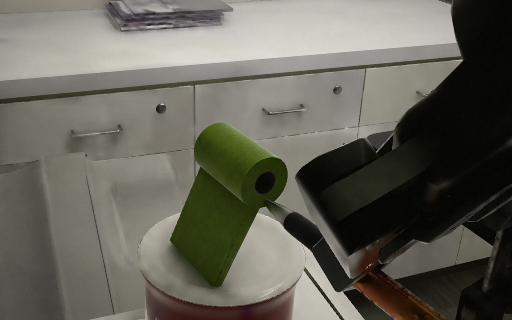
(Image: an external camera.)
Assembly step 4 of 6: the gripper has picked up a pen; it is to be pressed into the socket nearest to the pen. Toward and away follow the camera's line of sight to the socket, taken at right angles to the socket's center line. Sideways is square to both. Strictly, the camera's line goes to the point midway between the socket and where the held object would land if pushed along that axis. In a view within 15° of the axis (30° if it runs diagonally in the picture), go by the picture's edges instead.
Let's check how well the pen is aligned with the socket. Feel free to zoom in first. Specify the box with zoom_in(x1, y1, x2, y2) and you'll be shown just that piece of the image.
zoom_in(210, 150, 320, 260)
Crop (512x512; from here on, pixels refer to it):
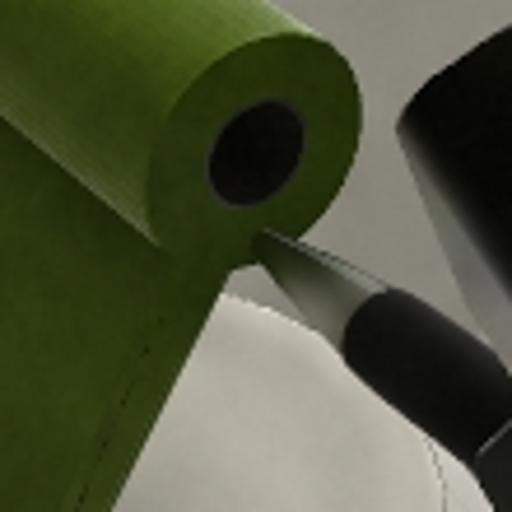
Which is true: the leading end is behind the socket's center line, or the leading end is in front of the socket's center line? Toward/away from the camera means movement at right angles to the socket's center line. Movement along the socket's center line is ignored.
Behind
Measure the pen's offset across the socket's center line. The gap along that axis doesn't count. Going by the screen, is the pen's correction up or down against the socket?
The correction is up on the screen.
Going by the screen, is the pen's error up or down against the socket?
The error is down on the screen.
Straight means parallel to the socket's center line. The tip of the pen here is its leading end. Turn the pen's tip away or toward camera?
away
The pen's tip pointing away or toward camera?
toward
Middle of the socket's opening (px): [256, 154]
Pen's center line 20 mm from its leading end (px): [383, 333]
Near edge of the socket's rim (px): [224, 128]
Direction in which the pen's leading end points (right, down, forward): [-0.60, -0.42, 0.69]
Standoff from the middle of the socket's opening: 2 mm
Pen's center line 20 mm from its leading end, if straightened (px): [374, 330]
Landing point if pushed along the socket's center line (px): [252, 234]
